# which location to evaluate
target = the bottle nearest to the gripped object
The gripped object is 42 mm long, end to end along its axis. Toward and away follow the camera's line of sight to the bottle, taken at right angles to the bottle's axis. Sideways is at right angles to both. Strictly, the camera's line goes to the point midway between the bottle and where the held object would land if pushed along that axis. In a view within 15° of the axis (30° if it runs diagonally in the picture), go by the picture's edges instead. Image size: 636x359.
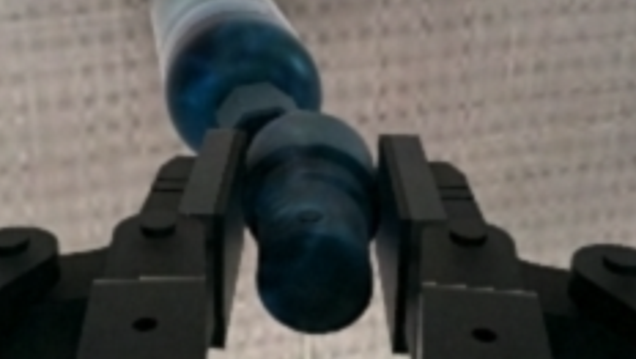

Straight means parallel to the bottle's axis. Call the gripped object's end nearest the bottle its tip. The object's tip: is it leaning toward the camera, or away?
away

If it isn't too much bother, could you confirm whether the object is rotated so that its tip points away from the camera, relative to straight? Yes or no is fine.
Yes

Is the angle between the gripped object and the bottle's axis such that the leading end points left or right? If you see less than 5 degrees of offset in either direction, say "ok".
right

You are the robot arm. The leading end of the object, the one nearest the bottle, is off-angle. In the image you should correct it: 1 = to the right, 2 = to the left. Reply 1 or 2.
2
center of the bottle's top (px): (268, 149)
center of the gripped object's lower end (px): (310, 169)
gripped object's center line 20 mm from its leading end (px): (309, 216)
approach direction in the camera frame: [-0.17, -0.32, 0.93]
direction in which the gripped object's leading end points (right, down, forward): [0.04, -0.32, 0.95]
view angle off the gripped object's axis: 23 degrees
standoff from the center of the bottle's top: 17.7 mm
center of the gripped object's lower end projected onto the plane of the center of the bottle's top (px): (292, 135)
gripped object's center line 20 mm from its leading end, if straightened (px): (334, 216)
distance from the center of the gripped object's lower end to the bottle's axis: 6.0 mm
